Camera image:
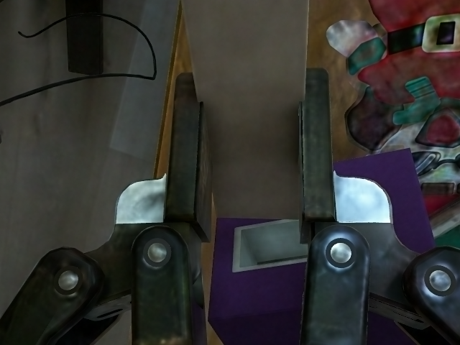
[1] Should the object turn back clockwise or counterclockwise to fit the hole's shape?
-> counterclockwise
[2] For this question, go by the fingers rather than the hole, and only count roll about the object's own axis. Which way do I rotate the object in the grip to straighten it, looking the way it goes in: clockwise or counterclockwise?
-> counterclockwise
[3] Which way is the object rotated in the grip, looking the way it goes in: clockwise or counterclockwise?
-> clockwise
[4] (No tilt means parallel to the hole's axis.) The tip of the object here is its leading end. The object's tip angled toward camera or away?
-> away
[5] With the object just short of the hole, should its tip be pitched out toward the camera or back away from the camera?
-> Out toward the camera
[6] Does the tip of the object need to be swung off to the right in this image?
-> Yes.
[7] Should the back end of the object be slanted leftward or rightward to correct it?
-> It should be slanted leftward.
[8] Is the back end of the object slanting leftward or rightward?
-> It slants rightward.
